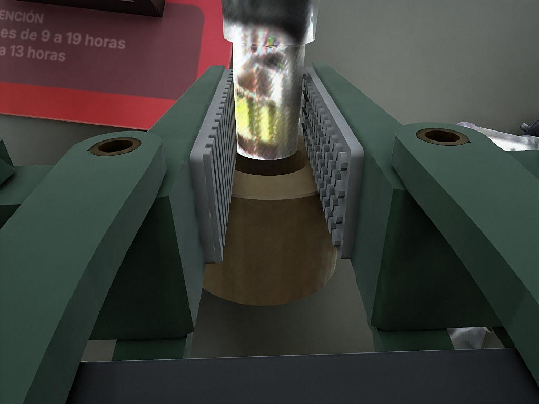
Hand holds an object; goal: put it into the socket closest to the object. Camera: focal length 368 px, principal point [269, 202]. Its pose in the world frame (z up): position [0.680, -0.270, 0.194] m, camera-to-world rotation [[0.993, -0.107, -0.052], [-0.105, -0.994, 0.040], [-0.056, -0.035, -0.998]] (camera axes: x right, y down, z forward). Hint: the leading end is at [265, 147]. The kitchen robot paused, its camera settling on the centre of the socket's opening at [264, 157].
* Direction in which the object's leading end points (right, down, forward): [-0.03, 0.87, 0.50]
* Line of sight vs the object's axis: 69°
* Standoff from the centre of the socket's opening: 0.9 mm
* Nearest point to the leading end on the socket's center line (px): [264, 154]
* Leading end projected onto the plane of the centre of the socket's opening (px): [265, 150]

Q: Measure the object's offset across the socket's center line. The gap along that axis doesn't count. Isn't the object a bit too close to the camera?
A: No

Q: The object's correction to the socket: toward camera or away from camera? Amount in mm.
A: Toward camera, 6.3 mm.

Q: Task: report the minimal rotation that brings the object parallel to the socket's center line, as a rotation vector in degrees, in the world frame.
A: [-1, 0, 0]

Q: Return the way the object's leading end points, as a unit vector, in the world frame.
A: [-0.14, -0.84, -0.52]

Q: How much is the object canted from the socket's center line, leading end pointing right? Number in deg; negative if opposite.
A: +1

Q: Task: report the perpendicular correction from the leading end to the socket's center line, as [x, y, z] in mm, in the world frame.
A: [-0.4, -3.2, 5.4]
